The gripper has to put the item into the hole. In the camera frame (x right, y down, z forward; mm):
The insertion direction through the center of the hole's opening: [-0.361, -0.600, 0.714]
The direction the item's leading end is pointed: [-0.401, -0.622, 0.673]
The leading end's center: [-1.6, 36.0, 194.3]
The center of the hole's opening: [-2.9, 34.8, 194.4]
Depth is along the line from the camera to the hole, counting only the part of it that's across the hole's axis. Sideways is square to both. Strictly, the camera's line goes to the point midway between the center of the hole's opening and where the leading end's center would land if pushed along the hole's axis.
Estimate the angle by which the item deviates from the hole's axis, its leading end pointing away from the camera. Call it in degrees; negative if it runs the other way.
-3.1
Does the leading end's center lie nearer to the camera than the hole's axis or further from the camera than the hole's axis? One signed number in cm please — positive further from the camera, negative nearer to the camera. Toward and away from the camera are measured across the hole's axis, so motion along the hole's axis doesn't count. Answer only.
0.11
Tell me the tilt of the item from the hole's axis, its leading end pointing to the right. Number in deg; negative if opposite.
-1.7
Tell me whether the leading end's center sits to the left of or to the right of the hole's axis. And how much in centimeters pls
right, 0.06 cm
